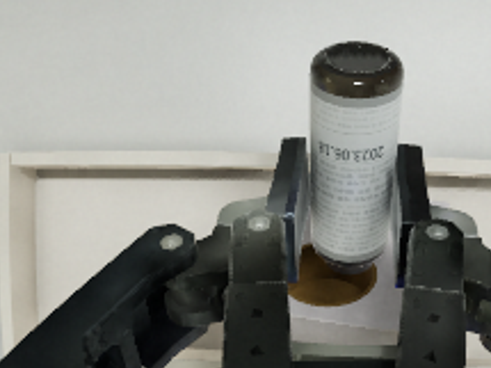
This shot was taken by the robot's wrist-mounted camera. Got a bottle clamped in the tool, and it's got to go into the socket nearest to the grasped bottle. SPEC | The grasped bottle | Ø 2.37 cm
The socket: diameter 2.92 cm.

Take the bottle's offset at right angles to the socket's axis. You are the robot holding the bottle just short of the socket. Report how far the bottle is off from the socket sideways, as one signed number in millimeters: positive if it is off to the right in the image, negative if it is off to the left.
+6.8 mm
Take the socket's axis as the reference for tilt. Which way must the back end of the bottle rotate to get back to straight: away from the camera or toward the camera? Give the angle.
Away from the camera, 6.0°
